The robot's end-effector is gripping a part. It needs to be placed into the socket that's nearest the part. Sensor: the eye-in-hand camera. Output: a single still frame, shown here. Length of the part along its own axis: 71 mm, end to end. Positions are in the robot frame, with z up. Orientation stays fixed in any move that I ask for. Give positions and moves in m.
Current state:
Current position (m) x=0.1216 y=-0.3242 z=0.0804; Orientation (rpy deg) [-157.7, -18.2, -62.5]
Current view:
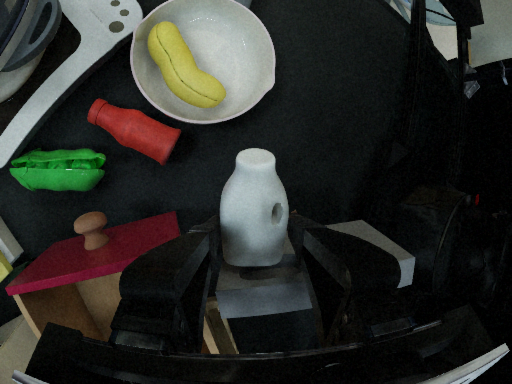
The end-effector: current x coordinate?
0.1216
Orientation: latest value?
[-157.7, -18.2, -62.5]
